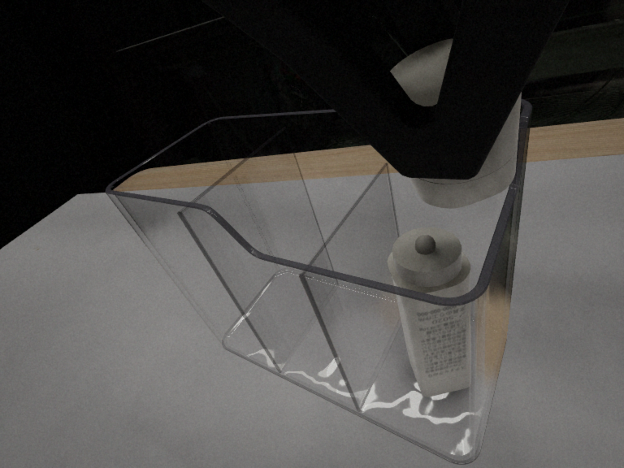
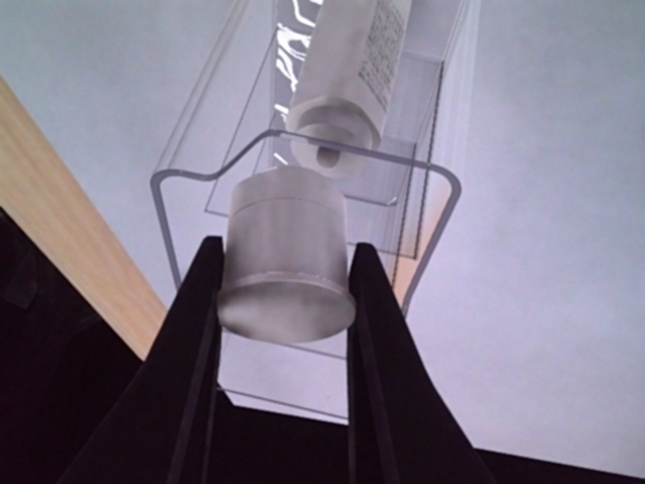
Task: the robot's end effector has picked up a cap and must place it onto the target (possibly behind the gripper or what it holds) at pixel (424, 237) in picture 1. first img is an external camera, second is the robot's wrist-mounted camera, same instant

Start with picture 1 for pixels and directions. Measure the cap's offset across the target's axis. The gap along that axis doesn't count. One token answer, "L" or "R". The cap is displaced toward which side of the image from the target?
R
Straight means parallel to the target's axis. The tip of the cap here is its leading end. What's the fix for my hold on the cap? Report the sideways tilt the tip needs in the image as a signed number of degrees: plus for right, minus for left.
-3°
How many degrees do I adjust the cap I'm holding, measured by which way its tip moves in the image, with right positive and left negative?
-3°
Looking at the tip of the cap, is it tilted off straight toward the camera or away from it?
Away
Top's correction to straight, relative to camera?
12° away from the camera.
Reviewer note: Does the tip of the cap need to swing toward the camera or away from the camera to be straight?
The tip needs to swing 12° toward the camera.
